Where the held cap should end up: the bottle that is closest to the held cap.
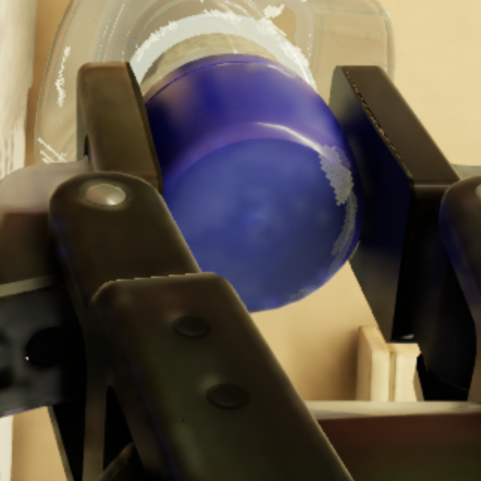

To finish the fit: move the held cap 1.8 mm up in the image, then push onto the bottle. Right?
Not yet. Swing the held cap's back end 9° left and 20° up in the image, pivoting on its leading end. Then make that move, and push it straight on.

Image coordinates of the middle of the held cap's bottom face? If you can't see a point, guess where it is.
(224, 146)

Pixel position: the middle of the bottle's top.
(220, 127)

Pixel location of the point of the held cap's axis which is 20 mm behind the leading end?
(253, 219)

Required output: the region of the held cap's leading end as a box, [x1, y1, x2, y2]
[120, 50, 328, 237]

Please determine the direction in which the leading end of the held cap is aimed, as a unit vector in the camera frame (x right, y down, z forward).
[-0.04, -0.40, 0.91]

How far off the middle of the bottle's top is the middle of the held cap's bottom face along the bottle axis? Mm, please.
Can't tell exactly when looking along the axis: about 6 to 25 mm. A side view would help.

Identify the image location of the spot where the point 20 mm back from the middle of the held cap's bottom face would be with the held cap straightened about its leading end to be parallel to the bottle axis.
(230, 166)

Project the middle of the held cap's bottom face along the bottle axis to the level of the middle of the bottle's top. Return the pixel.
(222, 139)

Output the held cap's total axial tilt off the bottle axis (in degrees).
22°
